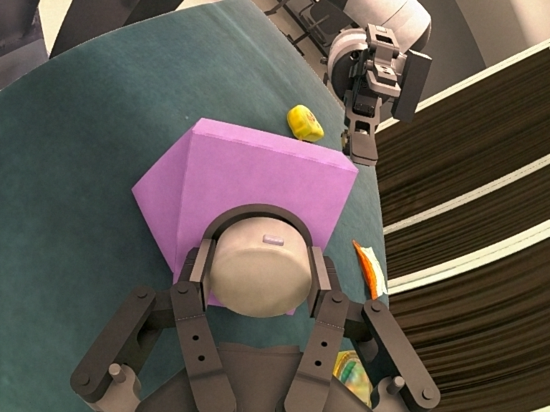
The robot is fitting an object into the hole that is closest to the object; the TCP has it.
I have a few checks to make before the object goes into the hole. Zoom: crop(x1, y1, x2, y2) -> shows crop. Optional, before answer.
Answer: crop(140, 130, 330, 320)
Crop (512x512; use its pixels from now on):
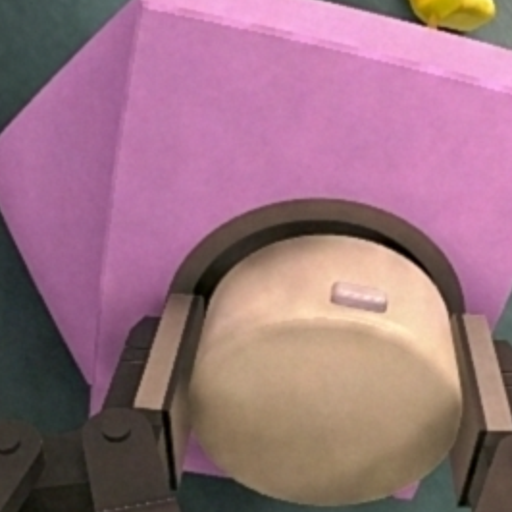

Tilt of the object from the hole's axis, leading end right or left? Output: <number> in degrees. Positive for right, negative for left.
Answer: +4.3

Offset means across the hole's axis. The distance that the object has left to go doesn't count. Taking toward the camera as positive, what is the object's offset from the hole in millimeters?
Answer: 0.8 mm

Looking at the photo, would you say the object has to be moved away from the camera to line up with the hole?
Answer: Yes
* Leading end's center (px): [327, 338]
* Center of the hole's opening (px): [315, 332]
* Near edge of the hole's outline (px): [306, 219]
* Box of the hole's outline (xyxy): [186, 219, 443, 423]
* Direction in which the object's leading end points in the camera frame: [-0.02, -0.50, 0.87]
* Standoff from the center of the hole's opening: 3.4 mm
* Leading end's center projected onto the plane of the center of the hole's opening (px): [326, 328]
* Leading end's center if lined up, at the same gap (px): [315, 341]
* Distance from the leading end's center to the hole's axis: 2.7 mm
